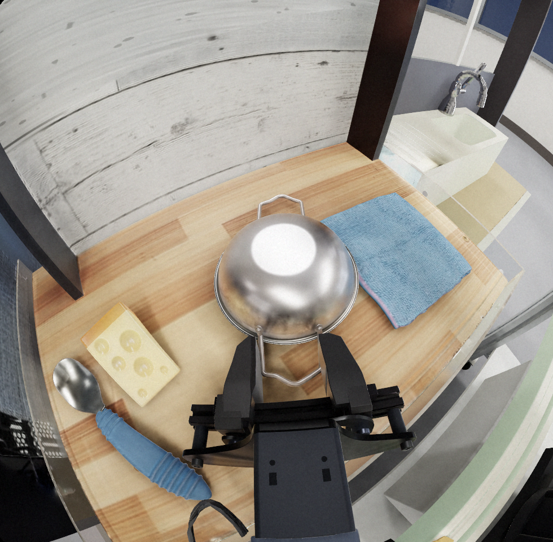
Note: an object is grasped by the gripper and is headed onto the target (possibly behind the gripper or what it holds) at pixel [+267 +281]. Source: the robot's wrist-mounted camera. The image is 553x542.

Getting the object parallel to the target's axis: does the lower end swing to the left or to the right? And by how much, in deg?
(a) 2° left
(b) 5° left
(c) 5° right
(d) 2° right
b
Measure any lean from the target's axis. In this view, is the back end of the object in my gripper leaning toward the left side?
Yes
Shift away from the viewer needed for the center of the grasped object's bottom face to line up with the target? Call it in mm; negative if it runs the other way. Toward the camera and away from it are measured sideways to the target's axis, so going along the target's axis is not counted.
+2.5
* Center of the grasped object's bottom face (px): (289, 274)
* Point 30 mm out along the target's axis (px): (266, 257)
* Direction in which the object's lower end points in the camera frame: [0.00, 0.54, 0.84]
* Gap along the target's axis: 15.3 mm
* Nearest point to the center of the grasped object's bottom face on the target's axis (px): (267, 269)
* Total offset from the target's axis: 15.1 mm
